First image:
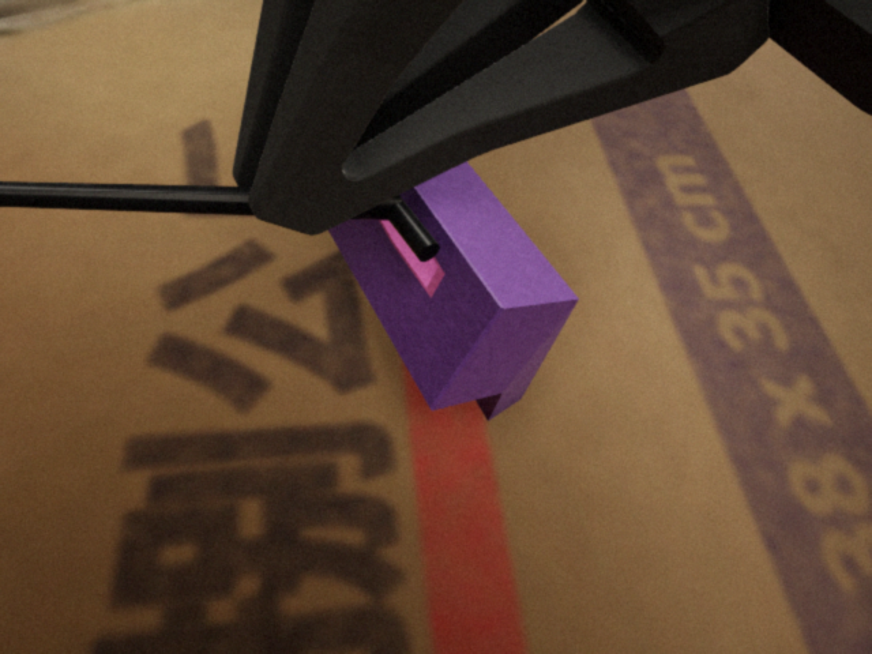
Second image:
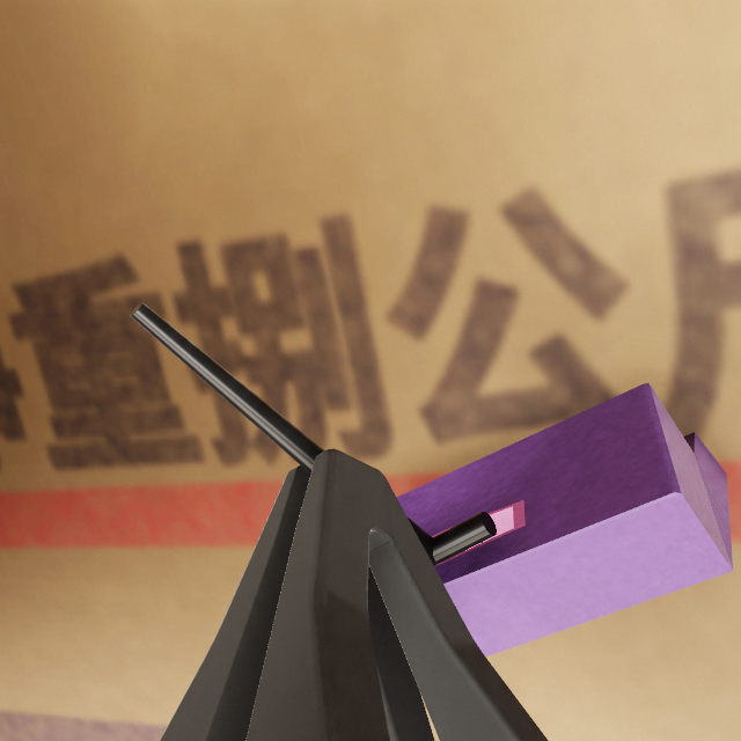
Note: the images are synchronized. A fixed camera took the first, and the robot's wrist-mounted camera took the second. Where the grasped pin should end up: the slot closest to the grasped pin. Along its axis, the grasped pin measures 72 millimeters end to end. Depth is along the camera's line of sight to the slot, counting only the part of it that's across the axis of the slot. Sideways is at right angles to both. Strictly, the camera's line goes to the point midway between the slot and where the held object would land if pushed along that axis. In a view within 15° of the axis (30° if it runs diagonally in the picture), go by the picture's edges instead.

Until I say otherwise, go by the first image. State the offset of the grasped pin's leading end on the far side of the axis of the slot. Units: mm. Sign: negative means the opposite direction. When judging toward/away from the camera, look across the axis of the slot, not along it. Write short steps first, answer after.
The first image: leading end at x=401, y=205, slot at x=400, y=229
The second image: leading end at x=436, y=561, slot at x=447, y=544
Let g be the gap along the axis, d the offset away from the first image's camera, and s the offset downward in the first image
s ≈ -4.9 mm
In the first image it looks -0.3 mm out along the axis: 0.82 g + 0.57 d + 0.01 s = -0.3
In the second image it looks -3.7 mm across the axis (right is positive): 0.99 d - 0.17 s = -3.7
Solving: g = 2.9 mm, d = -4.6 mm
=> -4.6
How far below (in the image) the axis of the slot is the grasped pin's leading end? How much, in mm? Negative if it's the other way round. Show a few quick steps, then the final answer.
Leading end at x=401, y=205, slot at x=400, y=229
Gap along the axis ≈ 2.9 mm
Pushed straight in, it lands at x=412, y=205
Its miss has a component of 23.6 px toward the top of the picture
Scale that way ≈ 4.84 px/mm
Offset = 23.6 / 4.84 = 4.9 mm
=> -4.9
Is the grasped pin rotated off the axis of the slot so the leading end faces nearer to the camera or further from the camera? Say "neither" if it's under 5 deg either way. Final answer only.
further
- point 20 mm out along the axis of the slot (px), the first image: x=314, y=229
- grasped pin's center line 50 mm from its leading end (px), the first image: x=137, y=198
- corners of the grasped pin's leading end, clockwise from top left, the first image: x=371, y=154, x=443, y=243, x=433, y=260, x=363, y=171
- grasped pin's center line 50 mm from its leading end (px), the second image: x=243, y=399
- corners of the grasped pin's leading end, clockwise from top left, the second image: x=380, y=581, x=496, y=521, x=497, y=539, x=379, y=599
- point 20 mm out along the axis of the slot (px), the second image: x=388, y=477
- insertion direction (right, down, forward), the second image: [0.58, 0.71, 0.40]
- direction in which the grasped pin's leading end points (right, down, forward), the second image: [0.66, 0.62, 0.42]
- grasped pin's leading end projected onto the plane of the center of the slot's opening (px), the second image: x=444, y=571
